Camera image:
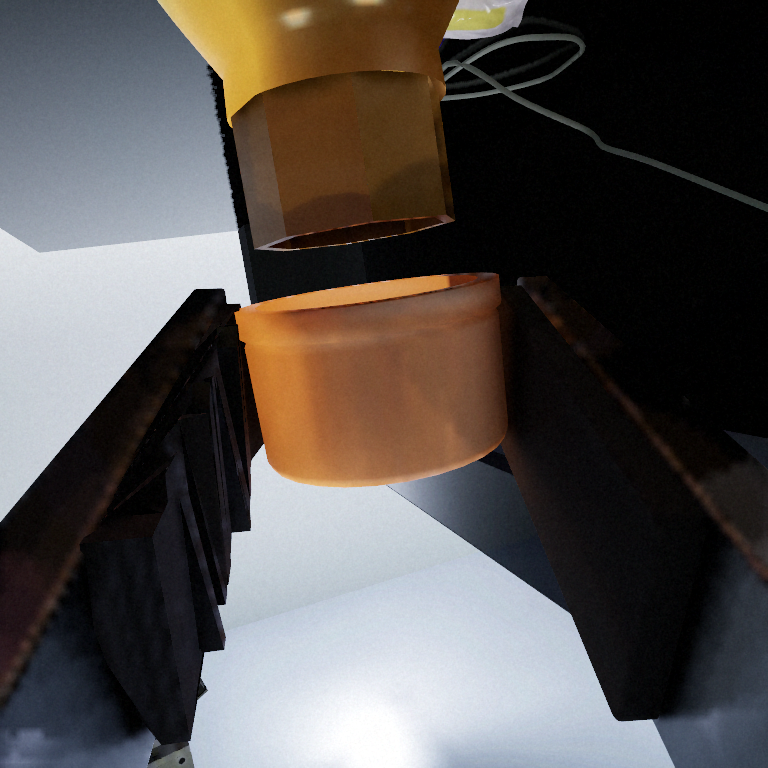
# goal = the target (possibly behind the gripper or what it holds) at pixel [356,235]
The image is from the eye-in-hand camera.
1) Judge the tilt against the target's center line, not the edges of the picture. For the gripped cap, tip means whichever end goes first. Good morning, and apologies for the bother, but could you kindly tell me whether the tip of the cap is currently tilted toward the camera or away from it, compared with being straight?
Toward
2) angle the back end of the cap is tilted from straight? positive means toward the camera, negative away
-4°
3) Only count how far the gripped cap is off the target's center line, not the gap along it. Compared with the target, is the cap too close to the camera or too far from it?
Too close
